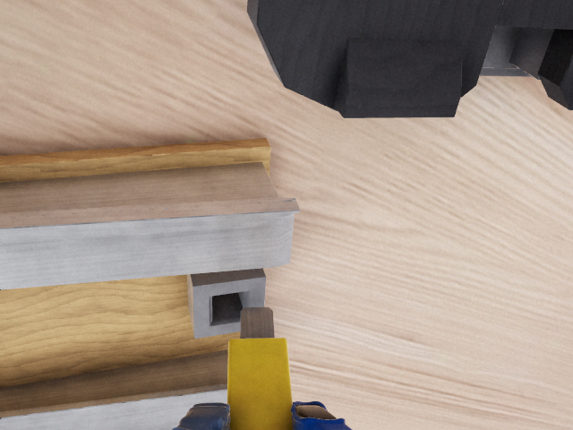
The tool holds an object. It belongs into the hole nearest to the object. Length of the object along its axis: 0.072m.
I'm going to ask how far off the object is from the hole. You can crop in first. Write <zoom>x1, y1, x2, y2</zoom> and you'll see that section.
<zoom>160, 220, 370, 430</zoom>
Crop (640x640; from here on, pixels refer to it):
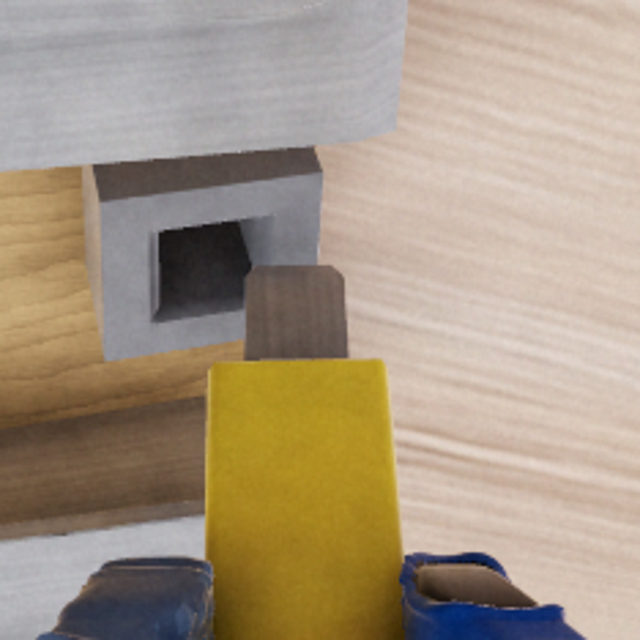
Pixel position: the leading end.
(292, 292)
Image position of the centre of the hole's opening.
(212, 269)
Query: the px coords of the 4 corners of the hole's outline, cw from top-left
(153, 234), (272, 217), (268, 302), (154, 320)
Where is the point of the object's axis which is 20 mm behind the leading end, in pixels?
(296, 421)
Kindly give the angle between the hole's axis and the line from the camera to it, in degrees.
46
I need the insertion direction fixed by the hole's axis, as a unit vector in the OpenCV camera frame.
[-0.27, -0.57, 0.78]
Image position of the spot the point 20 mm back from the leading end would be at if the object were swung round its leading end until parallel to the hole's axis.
(333, 415)
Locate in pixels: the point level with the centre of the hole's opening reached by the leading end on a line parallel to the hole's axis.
(276, 241)
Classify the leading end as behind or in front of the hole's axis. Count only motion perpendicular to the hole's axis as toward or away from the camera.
In front
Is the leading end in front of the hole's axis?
Yes
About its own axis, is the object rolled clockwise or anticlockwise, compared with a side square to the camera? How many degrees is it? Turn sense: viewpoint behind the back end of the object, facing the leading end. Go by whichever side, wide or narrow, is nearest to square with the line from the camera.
2° clockwise
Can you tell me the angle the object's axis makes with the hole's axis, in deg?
12
